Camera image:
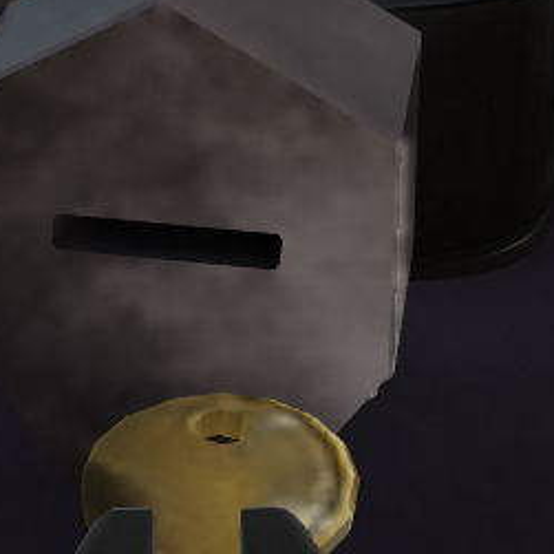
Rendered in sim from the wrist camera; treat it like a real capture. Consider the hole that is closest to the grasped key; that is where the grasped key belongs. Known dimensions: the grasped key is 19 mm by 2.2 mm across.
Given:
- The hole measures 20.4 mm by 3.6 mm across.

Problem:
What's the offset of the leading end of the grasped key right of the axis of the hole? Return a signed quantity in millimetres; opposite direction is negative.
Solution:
8
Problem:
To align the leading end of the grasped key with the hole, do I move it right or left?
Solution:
left
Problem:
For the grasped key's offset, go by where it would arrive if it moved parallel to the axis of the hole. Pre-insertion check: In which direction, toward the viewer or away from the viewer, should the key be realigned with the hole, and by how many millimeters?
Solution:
Away from the viewer, 5 mm
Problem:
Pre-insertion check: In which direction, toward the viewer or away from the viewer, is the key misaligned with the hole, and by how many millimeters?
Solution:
Toward the viewer, 5 mm
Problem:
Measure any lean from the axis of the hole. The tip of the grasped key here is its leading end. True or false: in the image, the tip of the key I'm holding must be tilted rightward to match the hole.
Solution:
True
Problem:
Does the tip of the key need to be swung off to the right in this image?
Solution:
Yes.
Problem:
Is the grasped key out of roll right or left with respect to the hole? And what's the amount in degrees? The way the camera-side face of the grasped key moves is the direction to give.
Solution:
left, 1.5°
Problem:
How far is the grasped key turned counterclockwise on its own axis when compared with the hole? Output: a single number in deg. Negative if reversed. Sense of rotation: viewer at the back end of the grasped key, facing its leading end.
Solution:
1.5
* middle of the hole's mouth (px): [165, 241]
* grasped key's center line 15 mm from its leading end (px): [214, 542]
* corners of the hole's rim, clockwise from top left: [50, 212], [282, 234], [282, 270], [51, 248]
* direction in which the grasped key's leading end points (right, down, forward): [0.05, -0.36, 0.93]
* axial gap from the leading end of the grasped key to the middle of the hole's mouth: 25 mm
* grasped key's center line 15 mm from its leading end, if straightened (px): [177, 538]
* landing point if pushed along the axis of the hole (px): [269, 231]
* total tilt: 9.3°
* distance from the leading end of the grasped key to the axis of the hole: 9 mm
